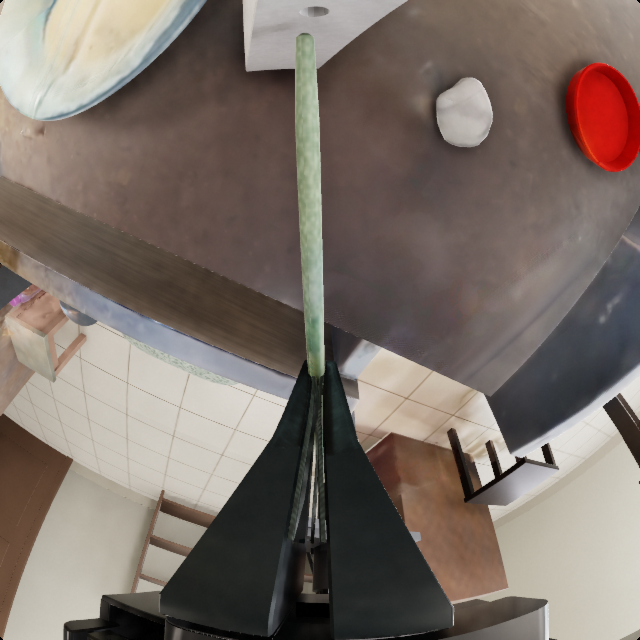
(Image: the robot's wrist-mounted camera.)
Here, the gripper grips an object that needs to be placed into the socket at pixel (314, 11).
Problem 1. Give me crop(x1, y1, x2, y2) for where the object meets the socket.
crop(210, 0, 410, 200)
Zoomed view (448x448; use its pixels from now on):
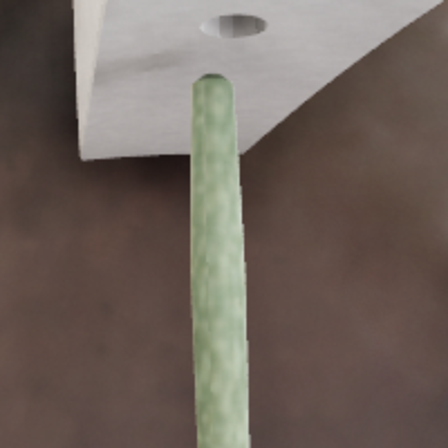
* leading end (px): (212, 76)
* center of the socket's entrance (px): (234, 26)
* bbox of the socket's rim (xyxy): [201, 14, 267, 37]
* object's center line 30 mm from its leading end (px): (220, 358)
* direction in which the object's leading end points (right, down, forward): [-0.02, -0.84, -0.53]
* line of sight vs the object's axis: 70°
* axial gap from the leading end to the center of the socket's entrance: 3.3 mm
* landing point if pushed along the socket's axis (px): (210, 48)

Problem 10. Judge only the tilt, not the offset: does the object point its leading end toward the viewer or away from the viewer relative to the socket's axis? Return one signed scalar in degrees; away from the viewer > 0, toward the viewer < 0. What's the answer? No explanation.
0

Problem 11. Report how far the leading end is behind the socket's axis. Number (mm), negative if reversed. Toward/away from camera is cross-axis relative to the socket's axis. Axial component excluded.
5.7

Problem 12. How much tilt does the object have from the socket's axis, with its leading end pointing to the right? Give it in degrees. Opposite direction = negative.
1
